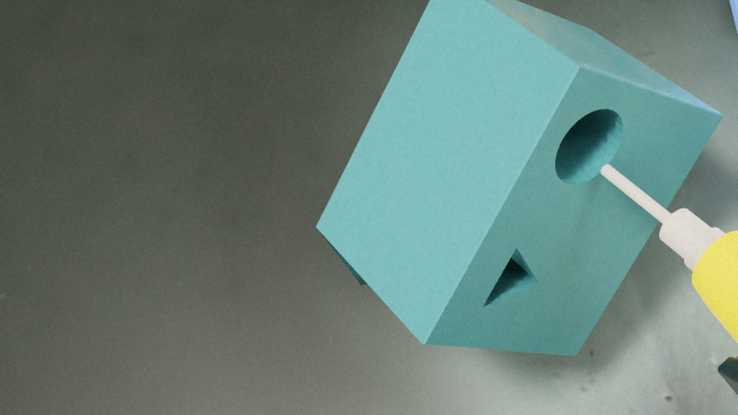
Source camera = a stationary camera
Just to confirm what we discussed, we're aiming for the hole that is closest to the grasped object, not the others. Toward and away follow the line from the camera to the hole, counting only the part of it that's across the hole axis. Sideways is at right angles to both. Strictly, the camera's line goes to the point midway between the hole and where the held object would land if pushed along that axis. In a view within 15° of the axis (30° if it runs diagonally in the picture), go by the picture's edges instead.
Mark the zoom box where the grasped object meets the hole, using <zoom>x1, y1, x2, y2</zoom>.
<zoom>488, 30, 738, 280</zoom>
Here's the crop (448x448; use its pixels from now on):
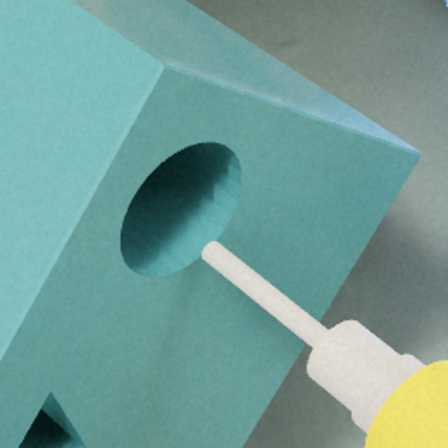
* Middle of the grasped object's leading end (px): (210, 250)
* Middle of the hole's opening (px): (181, 210)
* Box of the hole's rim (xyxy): [120, 142, 241, 277]
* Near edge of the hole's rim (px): (143, 181)
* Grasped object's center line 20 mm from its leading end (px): (312, 332)
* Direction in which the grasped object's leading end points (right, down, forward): [-0.53, -0.55, 0.64]
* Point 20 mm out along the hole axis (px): (283, 287)
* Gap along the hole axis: 2 mm
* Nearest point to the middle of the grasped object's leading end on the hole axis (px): (192, 218)
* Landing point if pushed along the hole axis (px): (200, 242)
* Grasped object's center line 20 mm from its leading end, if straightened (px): (311, 328)

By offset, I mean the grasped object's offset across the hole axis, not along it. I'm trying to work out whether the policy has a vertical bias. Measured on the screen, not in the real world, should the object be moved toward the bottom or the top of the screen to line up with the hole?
Top

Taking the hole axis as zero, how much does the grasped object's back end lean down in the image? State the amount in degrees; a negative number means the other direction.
1

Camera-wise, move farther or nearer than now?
Nearer

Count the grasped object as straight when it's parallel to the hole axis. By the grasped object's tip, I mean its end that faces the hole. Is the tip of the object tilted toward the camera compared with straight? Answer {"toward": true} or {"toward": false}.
{"toward": true}

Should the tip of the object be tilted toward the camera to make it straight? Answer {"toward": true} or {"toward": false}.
{"toward": false}
